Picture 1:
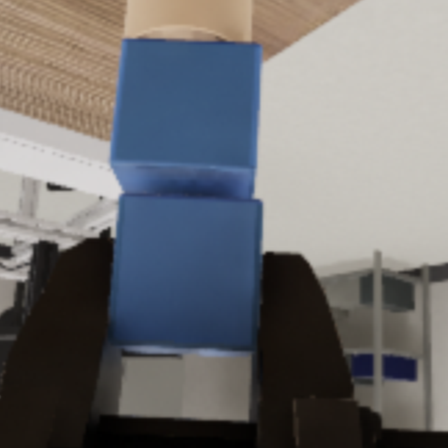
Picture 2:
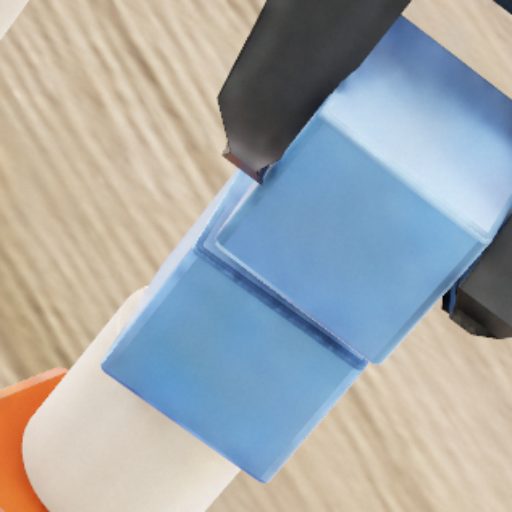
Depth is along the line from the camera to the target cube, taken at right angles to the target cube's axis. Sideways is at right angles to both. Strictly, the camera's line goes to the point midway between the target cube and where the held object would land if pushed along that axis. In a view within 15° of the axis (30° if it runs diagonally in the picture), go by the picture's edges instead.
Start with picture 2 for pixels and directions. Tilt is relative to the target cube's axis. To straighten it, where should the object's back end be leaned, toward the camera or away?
It should be leaned away from the camera.

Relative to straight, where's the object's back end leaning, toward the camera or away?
It's leaning toward the camera.

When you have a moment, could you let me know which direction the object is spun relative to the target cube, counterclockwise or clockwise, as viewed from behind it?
Clockwise

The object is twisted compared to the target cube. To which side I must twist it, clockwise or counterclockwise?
Counterclockwise

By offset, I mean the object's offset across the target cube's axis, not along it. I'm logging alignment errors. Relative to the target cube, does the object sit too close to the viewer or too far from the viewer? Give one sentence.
It sits too close to the viewer.

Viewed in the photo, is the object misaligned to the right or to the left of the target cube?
Right

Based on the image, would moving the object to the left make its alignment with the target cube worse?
No
